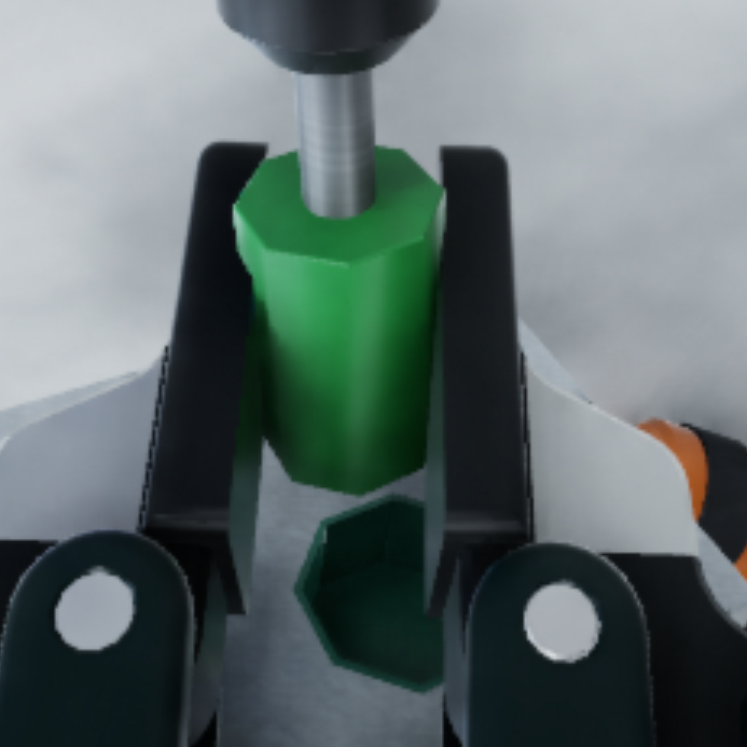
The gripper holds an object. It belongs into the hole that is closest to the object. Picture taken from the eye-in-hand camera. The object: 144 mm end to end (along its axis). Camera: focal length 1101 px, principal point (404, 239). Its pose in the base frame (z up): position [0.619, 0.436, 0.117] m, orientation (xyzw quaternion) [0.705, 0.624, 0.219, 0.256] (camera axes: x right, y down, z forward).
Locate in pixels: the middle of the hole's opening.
(406, 585)
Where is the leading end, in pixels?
(352, 427)
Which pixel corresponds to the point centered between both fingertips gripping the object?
(353, 200)
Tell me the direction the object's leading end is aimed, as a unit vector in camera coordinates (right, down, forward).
[0.01, 0.78, 0.63]
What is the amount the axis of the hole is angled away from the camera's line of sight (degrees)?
34
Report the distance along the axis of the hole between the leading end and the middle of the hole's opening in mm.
17 mm
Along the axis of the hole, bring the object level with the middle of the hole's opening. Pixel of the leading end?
(336, 533)
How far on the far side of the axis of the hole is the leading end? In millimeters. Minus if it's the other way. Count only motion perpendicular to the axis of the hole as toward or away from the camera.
5
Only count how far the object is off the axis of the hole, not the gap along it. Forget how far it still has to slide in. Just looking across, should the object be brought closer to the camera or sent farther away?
closer
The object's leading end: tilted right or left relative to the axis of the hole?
right
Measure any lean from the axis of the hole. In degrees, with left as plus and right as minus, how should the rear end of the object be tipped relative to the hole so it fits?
-8°
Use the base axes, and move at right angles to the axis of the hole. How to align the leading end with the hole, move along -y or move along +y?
+y
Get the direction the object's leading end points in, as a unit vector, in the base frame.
[0.99, -0.12, 0.01]
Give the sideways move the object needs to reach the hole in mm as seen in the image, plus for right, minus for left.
+8 mm
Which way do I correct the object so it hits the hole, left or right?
right
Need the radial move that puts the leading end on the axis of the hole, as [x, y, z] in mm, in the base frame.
[1.9, 7.4, 5.6]
